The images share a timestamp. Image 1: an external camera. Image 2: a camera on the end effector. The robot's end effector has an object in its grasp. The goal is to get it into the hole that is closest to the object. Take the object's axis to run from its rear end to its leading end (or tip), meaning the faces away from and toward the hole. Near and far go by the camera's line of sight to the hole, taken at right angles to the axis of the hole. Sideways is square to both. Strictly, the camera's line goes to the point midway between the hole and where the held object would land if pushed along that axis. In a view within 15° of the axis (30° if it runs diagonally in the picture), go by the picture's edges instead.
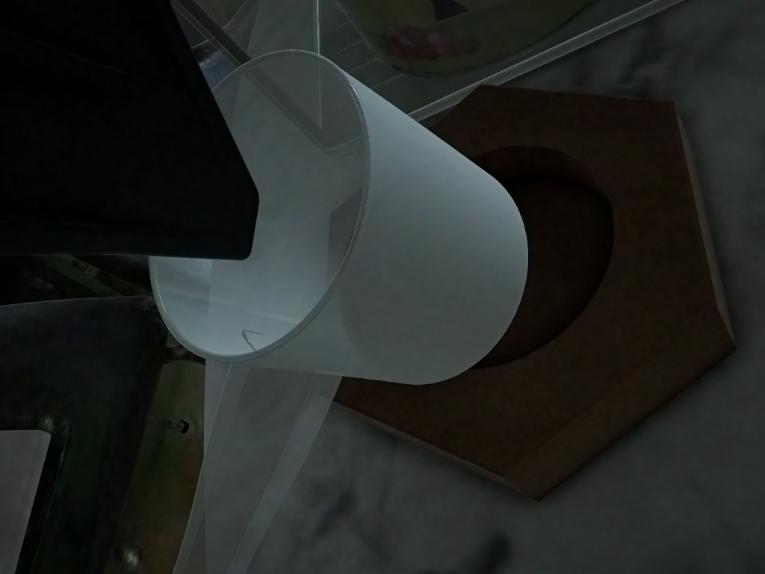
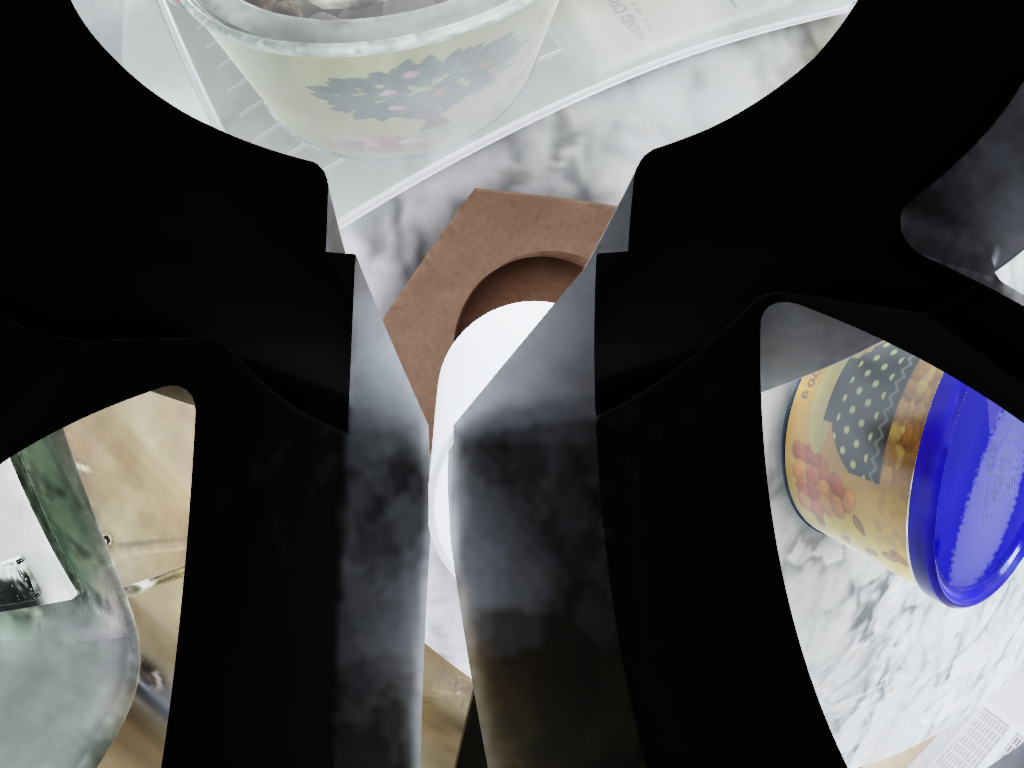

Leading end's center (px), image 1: [428, 272]
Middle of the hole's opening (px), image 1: [488, 251]
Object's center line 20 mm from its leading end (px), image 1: [366, 247]
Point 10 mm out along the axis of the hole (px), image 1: [466, 225]
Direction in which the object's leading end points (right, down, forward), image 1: [0.59, 0.20, 0.78]
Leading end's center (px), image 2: [529, 389]
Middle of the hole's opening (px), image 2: [551, 349]
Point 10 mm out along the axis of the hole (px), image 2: [561, 351]
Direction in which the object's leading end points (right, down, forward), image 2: [-0.12, -0.37, 0.92]
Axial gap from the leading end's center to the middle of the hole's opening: 6.2 mm
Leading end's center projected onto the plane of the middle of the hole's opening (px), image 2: [525, 386]
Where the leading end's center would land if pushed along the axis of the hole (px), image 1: [443, 286]

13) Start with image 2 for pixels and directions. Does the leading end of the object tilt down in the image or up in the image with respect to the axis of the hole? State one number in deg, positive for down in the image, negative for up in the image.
-15

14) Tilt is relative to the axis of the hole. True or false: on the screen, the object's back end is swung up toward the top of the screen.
False

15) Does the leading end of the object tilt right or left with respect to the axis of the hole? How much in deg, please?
0 deg

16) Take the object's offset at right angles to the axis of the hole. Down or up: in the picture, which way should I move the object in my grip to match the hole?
up

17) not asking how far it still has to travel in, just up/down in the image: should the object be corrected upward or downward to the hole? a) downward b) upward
b
